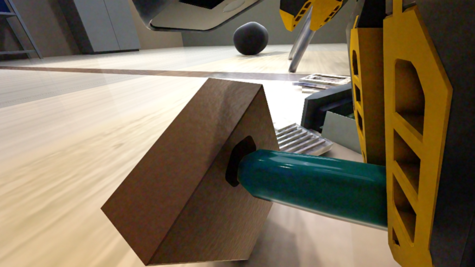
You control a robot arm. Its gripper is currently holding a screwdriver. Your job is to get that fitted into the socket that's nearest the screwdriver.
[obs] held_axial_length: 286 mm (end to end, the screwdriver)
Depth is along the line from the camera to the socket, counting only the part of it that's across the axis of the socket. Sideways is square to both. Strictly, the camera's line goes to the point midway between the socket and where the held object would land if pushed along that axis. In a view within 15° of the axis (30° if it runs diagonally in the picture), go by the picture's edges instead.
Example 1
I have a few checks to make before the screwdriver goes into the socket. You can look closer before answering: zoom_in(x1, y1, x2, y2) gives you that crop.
zoom_in(170, 47, 390, 267)
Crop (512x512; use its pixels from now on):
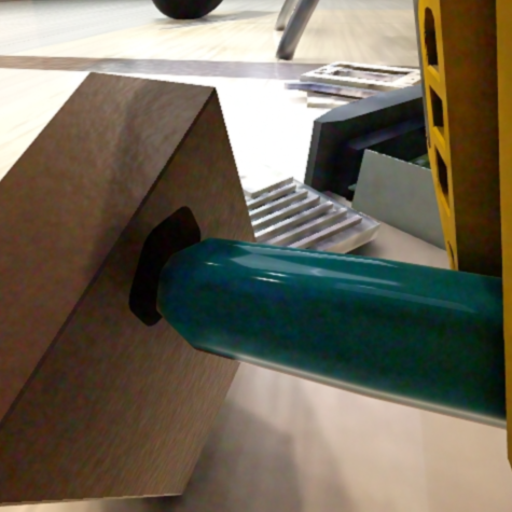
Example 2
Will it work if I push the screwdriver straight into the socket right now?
Not yet. Tilt the screwdriver's rear end 12° toward the bottom of the picture and 5° toward the viewer, pivoting on its leading end. Shift the screwdriver 3.7 mm toward the top of the picture and 1.6 mm away from the viewer. Then push it straight in.
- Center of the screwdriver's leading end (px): [164, 285]
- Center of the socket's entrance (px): [168, 266]
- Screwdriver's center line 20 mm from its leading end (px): [269, 305]
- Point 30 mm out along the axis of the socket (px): [320, 330]
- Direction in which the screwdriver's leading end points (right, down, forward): [-0.91, -0.10, 0.40]
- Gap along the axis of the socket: 1.6 mm
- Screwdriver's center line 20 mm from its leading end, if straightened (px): [261, 329]
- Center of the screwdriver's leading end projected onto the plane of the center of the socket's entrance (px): [158, 282]
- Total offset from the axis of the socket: 4.0 mm
